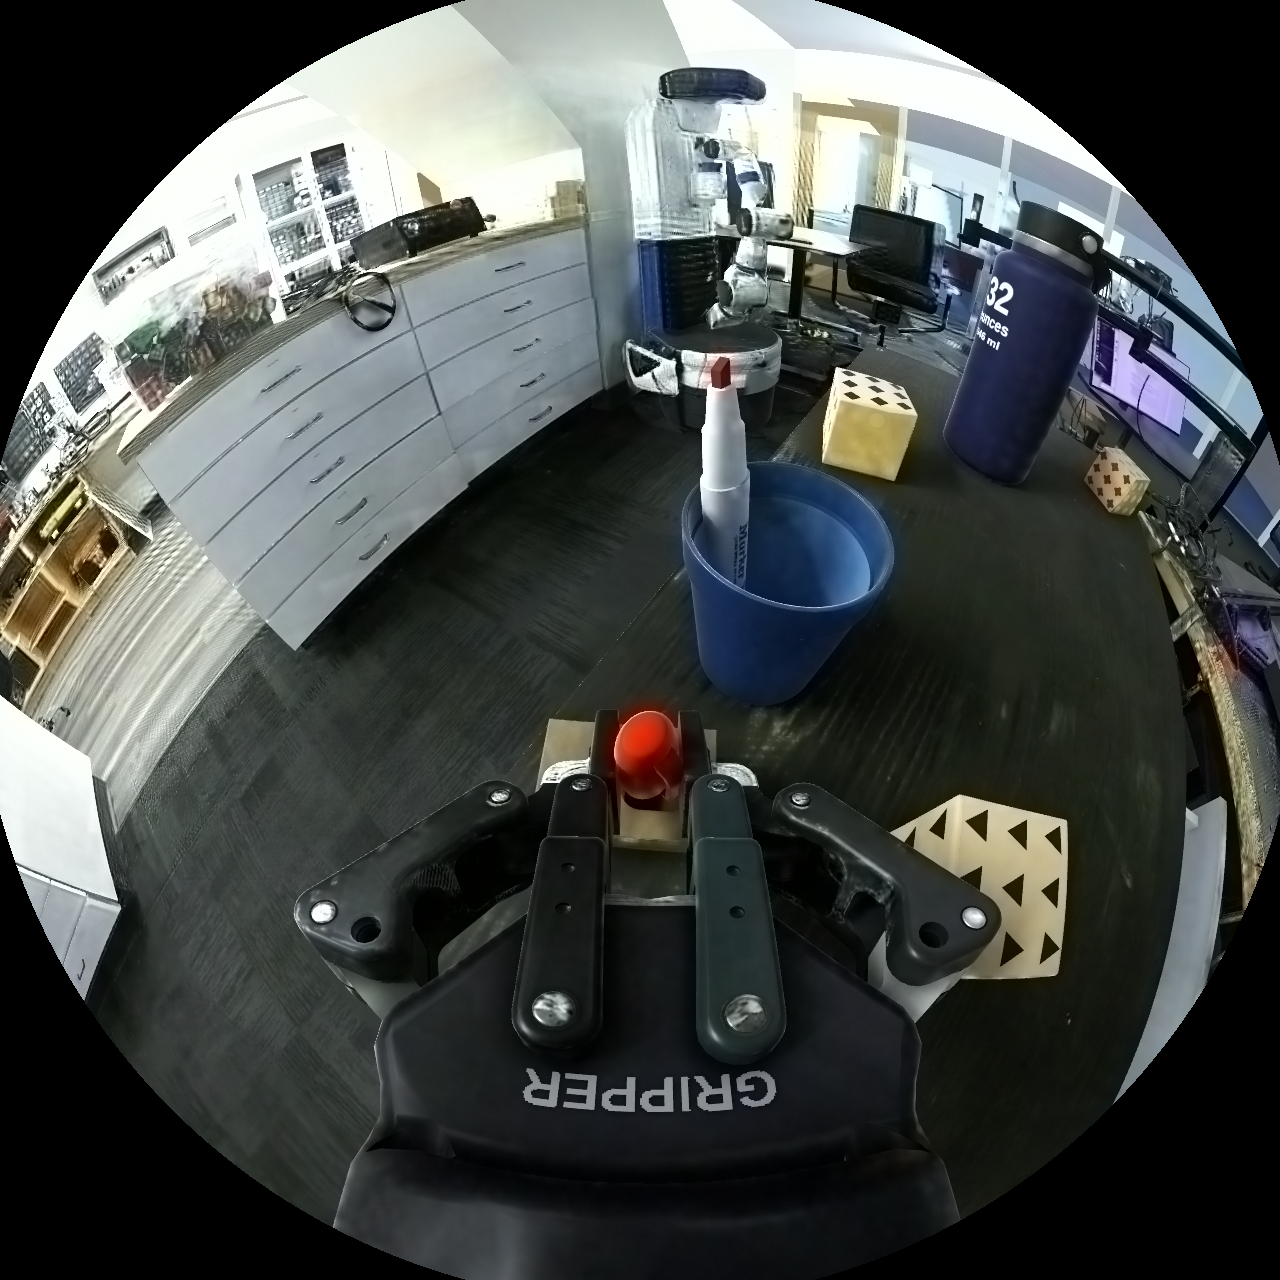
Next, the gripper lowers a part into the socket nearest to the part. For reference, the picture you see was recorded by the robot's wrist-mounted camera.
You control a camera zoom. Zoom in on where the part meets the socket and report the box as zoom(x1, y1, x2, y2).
zoom(580, 670, 780, 870)
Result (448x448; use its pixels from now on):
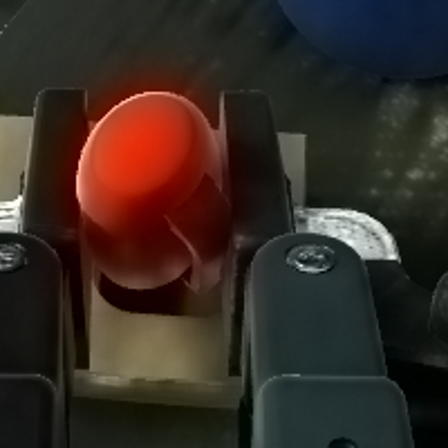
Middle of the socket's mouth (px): (166,254)
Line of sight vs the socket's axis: 16°
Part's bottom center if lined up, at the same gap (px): (165,249)
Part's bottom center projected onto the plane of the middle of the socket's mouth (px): (164,242)
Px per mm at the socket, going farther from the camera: 6.1
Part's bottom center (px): (164,237)
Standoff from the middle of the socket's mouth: 2.6 mm
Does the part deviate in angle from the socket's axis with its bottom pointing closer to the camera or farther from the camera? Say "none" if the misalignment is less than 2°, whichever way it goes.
Farther
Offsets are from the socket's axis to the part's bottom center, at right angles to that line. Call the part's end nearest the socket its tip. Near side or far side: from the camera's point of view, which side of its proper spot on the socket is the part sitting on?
Far side
